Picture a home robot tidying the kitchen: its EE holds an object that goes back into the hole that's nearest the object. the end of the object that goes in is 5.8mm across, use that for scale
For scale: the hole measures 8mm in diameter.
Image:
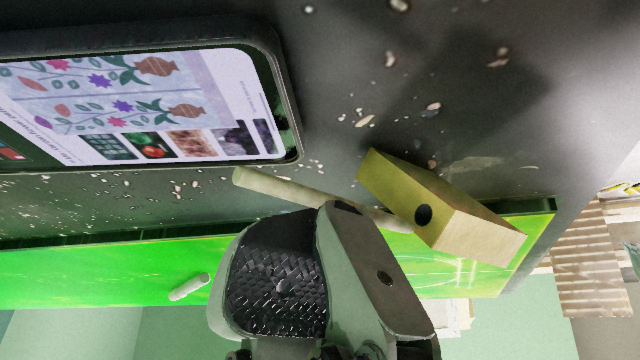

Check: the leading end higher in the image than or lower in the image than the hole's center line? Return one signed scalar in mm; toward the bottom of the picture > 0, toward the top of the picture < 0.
6
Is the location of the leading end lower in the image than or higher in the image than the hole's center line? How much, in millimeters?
lower, 6 mm
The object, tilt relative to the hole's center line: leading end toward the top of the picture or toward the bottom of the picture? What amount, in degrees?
down, 1°
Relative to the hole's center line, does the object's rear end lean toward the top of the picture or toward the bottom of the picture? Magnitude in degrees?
up, 1°
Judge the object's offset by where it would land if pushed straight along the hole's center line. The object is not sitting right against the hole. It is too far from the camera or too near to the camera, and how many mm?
Too far from the camera, by 2 mm.
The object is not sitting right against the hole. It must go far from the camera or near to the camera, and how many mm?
Near to the camera, by 2 mm.
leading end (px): [412, 228]
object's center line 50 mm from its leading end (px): [300, 194]
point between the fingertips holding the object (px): [335, 195]
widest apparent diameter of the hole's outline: 22 px
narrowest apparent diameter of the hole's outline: 16 px
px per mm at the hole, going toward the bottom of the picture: 2.7
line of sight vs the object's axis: 44°
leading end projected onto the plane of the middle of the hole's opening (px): [415, 229]
